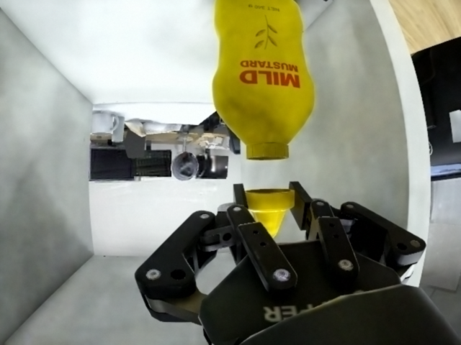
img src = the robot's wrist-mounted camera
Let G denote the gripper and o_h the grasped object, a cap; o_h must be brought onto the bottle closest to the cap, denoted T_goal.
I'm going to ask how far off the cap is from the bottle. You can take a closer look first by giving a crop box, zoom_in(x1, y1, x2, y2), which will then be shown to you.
zoom_in(210, 120, 340, 250)
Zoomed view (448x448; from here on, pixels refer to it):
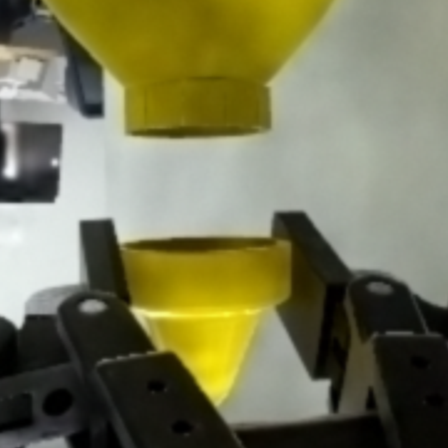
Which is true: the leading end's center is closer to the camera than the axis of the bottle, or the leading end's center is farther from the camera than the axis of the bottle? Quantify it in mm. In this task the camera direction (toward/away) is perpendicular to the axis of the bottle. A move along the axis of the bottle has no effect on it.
Unclear from this view: probably between 12 mm closer and 14 mm farther. I'd look again from closer, or from another side.
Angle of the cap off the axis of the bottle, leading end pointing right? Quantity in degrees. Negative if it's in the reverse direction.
0
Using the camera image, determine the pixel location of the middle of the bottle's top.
(197, 132)
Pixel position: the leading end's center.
(200, 243)
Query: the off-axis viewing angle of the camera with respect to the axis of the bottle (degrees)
85
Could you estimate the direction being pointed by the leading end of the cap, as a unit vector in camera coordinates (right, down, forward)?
[-0.03, -1.00, 0.00]
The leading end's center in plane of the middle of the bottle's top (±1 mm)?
No
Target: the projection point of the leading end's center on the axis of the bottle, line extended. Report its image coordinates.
(199, 242)
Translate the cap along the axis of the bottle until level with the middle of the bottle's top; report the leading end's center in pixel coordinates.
(197, 130)
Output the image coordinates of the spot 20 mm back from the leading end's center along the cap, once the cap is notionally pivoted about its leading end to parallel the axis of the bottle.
(200, 337)
